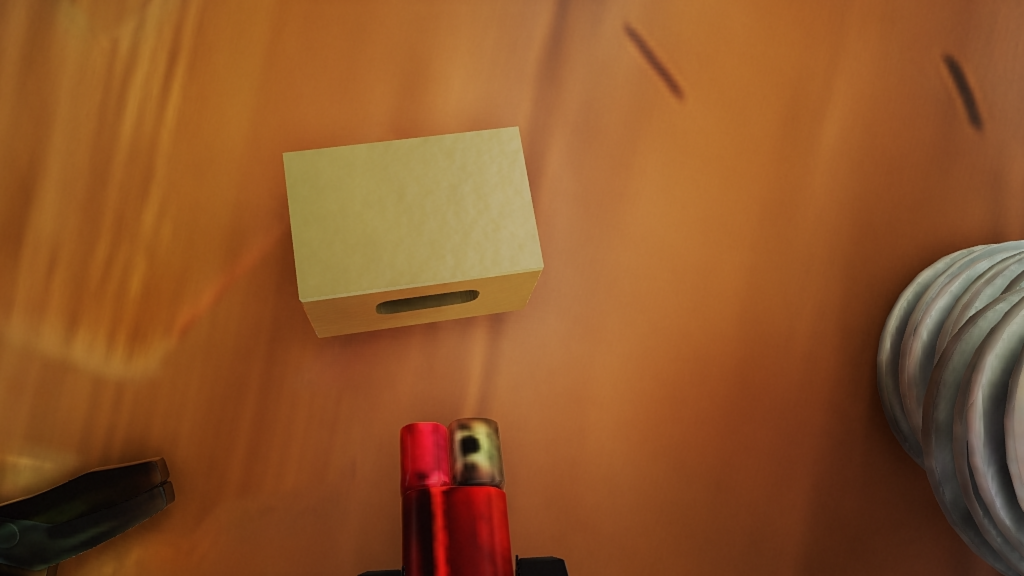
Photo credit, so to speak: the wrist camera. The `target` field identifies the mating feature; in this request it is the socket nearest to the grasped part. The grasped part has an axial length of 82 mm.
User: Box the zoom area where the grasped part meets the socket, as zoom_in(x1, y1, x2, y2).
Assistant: zoom_in(140, 106, 610, 576)
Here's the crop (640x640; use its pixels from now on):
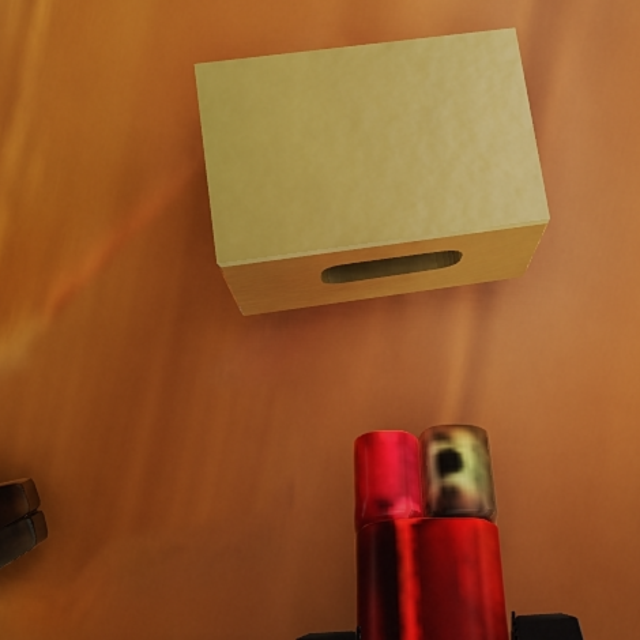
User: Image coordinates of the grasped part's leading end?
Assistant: [421, 437]
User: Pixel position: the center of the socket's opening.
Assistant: [391, 267]
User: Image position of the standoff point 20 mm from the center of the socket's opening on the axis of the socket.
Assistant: [409, 388]
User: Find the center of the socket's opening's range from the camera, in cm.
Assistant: 20.4 cm
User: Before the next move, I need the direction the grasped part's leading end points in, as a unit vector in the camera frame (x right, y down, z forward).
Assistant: [-0.09, -0.76, 0.65]
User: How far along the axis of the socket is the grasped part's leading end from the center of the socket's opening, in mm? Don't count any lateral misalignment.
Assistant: 27.9 mm
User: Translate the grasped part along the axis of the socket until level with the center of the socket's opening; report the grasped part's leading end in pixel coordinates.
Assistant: [395, 266]
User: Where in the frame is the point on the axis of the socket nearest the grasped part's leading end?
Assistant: [417, 438]
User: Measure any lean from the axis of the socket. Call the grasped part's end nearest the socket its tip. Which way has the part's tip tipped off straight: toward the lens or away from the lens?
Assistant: Away from the lens, by 26.1°.
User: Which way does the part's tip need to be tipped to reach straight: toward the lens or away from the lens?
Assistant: Toward the lens, by 26.1°.
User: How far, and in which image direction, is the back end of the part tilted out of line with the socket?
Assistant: 4.5° to the left
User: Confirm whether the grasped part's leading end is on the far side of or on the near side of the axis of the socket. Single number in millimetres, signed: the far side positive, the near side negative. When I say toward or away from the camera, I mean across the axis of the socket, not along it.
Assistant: -0.1
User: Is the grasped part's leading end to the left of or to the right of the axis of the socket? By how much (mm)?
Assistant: Right, 0.6 mm
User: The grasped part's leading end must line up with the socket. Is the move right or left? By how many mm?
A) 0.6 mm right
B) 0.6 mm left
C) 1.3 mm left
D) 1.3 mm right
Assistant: B
